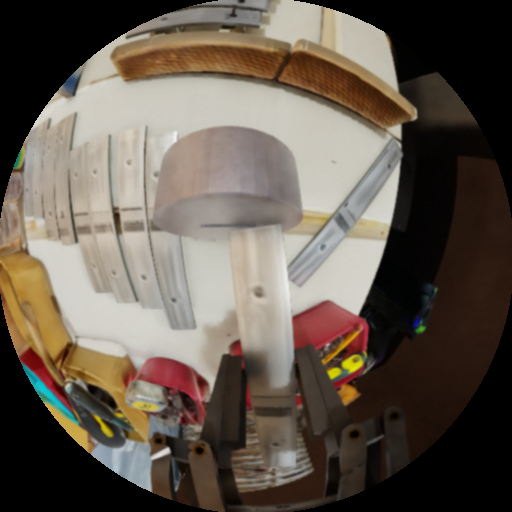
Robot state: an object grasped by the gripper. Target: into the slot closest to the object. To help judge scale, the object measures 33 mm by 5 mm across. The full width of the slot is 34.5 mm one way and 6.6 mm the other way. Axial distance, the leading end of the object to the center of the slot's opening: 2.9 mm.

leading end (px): (254, 228)
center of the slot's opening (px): (227, 225)
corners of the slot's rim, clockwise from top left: (199, 224), (256, 224), (254, 227), (200, 227)
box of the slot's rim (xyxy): [199, 224, 256, 227]
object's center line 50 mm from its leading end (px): (263, 311)
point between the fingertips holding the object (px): (269, 363)
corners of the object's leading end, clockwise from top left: (227, 232), (281, 223), (281, 225), (230, 233)
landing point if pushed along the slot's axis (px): (254, 224)
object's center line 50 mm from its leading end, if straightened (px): (257, 312)
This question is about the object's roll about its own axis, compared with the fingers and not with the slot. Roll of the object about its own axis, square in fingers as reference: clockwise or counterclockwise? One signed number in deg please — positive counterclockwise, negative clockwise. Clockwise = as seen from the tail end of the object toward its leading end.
9.5
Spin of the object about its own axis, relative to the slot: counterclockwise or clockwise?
counterclockwise
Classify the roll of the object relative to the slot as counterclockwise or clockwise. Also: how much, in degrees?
counterclockwise, 21.9°
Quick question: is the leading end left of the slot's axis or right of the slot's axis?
right
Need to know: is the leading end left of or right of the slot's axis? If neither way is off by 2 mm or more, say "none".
right
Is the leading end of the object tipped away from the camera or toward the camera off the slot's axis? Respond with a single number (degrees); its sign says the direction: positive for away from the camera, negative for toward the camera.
-1.1
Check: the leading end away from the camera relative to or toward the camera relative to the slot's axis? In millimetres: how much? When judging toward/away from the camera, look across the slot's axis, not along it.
Hard to tell from this view: probably between 5.0 mm toward and 5.0 mm away. A closer look or another angle would help.
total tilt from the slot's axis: 4.3°
